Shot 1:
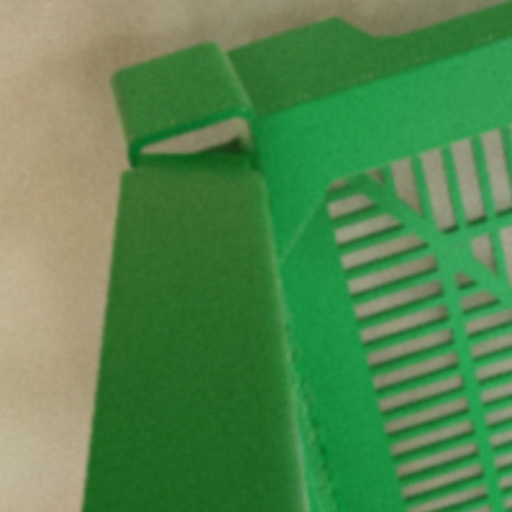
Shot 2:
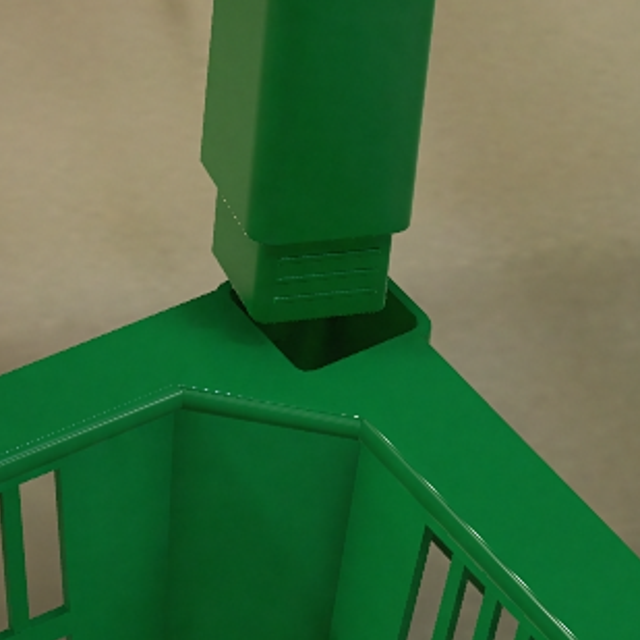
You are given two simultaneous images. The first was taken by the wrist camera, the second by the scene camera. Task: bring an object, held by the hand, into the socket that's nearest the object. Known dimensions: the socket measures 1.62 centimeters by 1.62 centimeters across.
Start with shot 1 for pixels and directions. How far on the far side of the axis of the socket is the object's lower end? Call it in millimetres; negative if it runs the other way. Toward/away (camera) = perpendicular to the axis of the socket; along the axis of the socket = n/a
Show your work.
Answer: Shot 1: leading end at [194, 204], socket at [206, 181]
Shot 2: leading end at [299, 282], socket at [323, 307]
Let g be the gap along the axis, d the offset away from shot 1's camera, and s the offset to the right in shot 1
s ≈ -2.6 mm
In shot 1 it looks 2.5 mm out along the axis: 0.46 g + 0.89 d + 0.01 s = 2.5
In shot 2 it looks 2.6 mm out along the axis: 0.75 g - 0.42 d - 0.51 s = 2.6
Solving: g = 2.5 mm, d = 1.5 mm
=> 1.5

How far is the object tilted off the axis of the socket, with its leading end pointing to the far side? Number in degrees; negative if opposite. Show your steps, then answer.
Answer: Leading end at [194, 204]
50 mm back along its center line: [196, 374]
If it were straight, that would be at [265, 406]
The difference has a component of 49.2 px to the near side
At about 7.42 px/mm, that's 49.2 / 7.42 = 6.6 mm
Its back end leans asin(6.6 / 50) = 8° that way, so its leading end points to the far side
=> 8

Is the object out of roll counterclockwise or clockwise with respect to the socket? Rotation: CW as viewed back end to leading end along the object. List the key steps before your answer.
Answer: Across its leading end, its midline runs from [139, 205] to [250, 204]
Matched to the socket, that would run from [141, 218] to [248, 190]
So it's rolled about 15° clockwise
=> clockwise

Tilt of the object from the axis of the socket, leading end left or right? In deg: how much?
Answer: right, 7 degrees

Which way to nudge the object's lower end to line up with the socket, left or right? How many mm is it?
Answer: right, 2.6 mm
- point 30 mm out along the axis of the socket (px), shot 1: [245, 286]
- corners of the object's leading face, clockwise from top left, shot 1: [138, 153], [250, 151], [250, 255], [140, 256]
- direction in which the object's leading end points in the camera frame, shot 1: [0.00, -0.38, 0.92]
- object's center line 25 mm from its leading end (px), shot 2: [319, 85]
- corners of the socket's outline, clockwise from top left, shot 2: [223, 290], [343, 242], [423, 324], [303, 374]
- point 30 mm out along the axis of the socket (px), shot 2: [338, 98]
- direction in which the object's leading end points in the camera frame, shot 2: [-0.12, 0.85, 0.52]
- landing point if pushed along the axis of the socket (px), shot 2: [298, 299]
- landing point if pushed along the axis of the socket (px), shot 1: [192, 196]
